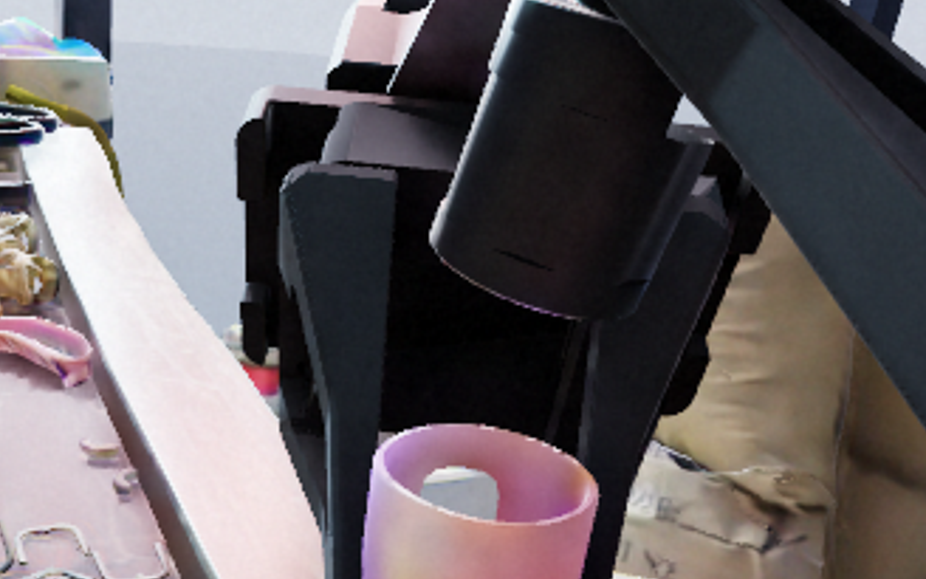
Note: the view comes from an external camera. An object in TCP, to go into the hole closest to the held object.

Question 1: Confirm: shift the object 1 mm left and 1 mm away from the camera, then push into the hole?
No. Swing the object's top 12° left and 2° away from the camera, pivoting on its leading end. Then make that move, and guide it straight in.
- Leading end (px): [529, 274]
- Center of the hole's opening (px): [484, 469]
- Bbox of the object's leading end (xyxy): [427, 230, 633, 325]
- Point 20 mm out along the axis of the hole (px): [508, 335]
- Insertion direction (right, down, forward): [-0.08, 0.91, 0.40]
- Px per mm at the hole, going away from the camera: 3.1
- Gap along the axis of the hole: 29 mm
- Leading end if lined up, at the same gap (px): [519, 270]
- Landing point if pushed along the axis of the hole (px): [493, 475]
